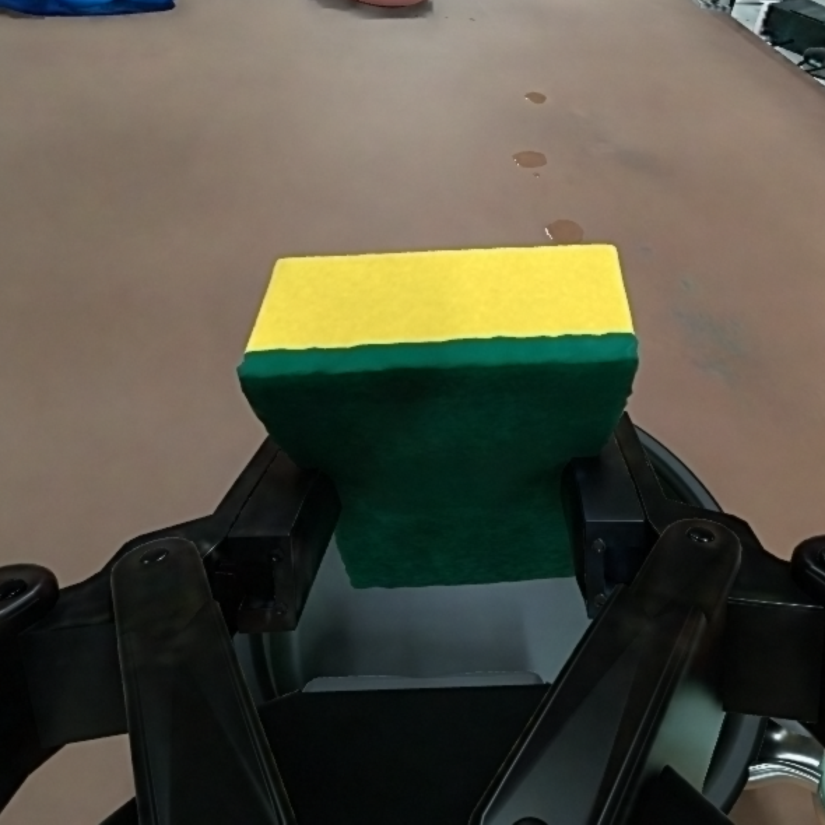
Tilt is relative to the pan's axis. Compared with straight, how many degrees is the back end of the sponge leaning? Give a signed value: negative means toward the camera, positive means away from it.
-12°
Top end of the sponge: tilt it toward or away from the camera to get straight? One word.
away
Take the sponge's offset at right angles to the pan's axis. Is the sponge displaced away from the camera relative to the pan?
No
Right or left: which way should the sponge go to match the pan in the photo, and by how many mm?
Right, 17.4 mm
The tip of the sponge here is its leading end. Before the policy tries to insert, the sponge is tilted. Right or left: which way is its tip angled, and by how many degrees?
Right, 8 degrees
